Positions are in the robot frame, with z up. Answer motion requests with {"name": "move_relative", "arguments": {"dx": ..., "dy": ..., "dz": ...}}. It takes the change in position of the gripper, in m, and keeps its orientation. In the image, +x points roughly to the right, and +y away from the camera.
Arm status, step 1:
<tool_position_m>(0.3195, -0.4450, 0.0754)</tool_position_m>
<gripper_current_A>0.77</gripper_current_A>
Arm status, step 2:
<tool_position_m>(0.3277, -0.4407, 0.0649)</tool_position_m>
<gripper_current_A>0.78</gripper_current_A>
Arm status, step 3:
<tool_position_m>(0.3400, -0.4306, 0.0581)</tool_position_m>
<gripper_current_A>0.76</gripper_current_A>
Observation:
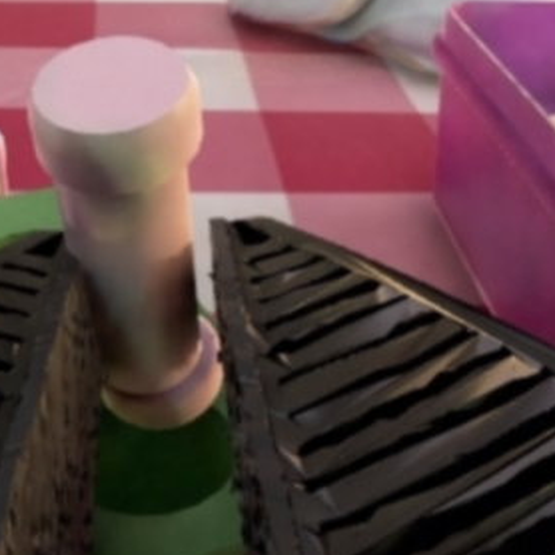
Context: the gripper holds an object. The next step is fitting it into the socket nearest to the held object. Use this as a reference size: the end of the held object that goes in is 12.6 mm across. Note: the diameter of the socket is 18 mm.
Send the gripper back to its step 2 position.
{"name": "move_relative", "arguments": {"dx": -0.0123, "dy": -0.0101, "dz": 0.0068}}
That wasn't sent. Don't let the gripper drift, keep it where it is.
{"name": "move_relative", "arguments": {"dx": 0.0000, "dy": 0.0000, "dz": 0.0000}}
